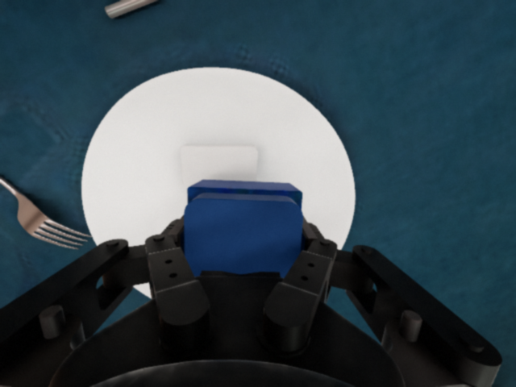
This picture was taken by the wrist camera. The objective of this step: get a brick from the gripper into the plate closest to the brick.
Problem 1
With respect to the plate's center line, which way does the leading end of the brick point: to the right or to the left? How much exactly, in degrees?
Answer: right, 1 degree
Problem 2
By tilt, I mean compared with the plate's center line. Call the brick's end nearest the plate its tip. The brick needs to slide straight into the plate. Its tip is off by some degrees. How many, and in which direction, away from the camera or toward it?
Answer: 10 degrees, away from the camera.
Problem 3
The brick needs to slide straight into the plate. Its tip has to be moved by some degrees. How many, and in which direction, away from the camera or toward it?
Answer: 10 degrees, toward the camera.
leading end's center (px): (245, 224)
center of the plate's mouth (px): (221, 217)
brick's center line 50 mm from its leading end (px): (243, 253)
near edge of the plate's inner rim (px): (242, 74)
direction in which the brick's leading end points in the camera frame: [-0.03, -0.18, 0.98]
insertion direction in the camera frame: [-0.03, -0.34, 0.94]
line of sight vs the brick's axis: 18 degrees
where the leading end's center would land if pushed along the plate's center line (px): (245, 220)
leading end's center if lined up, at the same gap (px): (220, 221)
